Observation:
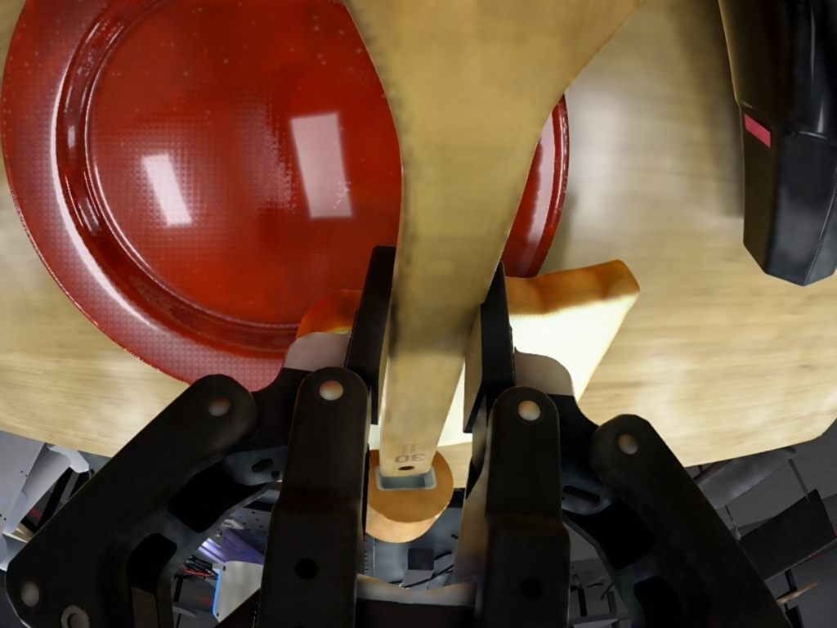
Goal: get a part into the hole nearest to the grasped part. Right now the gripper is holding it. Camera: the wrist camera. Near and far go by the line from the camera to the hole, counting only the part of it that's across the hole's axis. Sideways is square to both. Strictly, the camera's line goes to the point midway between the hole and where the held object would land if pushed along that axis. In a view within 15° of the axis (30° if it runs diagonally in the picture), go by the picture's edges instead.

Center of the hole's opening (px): [406, 477]
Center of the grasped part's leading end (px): [404, 469]
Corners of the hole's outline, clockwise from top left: [378, 466], [429, 465], [434, 487], [381, 489]
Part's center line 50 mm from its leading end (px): [410, 434]
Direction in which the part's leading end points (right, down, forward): [-0.08, 0.60, 0.80]
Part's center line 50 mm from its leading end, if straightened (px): [431, 413]
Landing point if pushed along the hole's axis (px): [398, 480]
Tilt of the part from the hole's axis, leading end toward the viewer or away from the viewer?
Away
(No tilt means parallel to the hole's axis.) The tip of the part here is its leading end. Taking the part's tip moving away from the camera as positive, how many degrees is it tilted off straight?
15°
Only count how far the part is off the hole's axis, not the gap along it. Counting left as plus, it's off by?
2.8 mm
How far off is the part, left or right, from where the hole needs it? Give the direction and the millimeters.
2.8 mm left
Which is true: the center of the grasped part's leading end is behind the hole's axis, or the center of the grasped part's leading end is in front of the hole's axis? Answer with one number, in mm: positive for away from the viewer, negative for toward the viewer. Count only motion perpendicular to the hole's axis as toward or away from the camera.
-4.3
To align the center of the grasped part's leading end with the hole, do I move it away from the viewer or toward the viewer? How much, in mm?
Away, 4.3 mm
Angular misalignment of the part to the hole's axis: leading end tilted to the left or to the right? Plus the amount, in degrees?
Right, 4°
